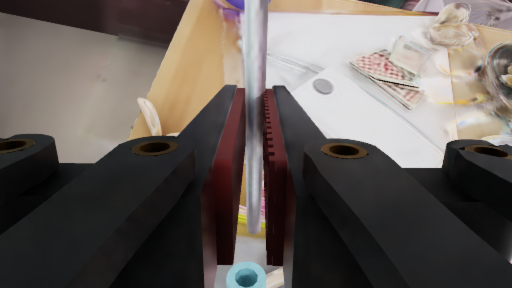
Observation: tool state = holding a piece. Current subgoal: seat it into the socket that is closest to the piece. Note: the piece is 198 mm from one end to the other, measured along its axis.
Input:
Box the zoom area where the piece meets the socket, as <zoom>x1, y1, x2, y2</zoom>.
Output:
<zoom>190, 148, 330, 288</zoom>
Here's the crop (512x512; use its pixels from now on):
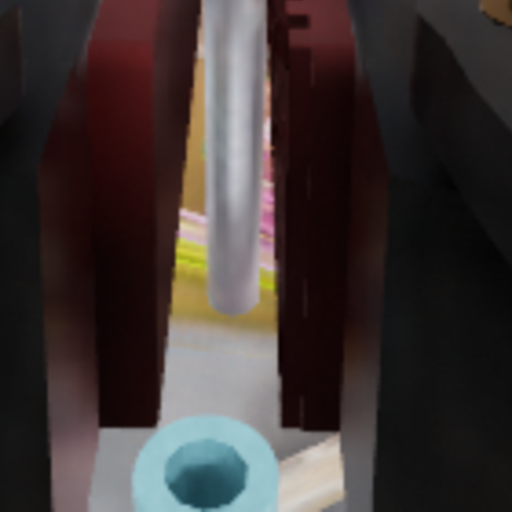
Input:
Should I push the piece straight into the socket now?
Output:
No. Swing the piece's tail end 8.4 degrees farther from the camera, pivoting on its leading end. Shift the piece 4 mm left and 7 mm closer to the camera. Then push it straight in.
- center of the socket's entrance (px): [206, 473]
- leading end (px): [233, 295]
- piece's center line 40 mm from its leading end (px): [235, 78]
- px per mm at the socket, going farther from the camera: 6.1
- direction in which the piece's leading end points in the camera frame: [-0.01, 0.76, 0.64]
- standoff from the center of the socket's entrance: 27 mm
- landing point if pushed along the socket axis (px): [233, 429]
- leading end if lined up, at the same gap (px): [203, 337]
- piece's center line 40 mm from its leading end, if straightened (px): [233, 45]
